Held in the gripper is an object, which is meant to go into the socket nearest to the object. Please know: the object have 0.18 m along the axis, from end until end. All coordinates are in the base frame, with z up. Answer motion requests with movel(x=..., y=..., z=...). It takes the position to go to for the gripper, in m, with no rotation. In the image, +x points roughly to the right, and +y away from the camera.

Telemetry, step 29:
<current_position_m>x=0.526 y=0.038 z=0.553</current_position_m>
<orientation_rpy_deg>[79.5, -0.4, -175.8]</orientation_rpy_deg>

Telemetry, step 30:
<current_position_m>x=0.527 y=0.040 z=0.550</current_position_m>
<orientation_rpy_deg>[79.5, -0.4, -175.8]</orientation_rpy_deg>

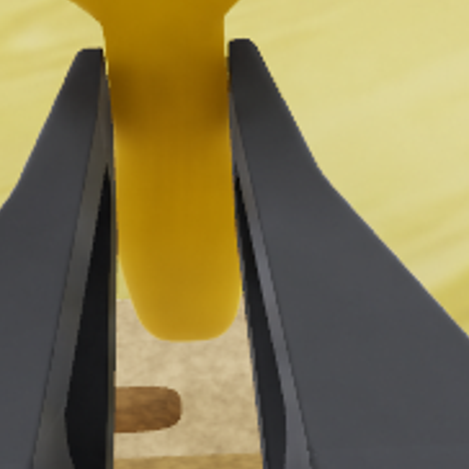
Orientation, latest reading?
[79.5, -0.4, -175.8]
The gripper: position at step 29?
x=0.526 y=0.038 z=0.553
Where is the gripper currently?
x=0.527 y=0.040 z=0.550
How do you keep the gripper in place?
movel(x=0.527, y=0.040, z=0.550)
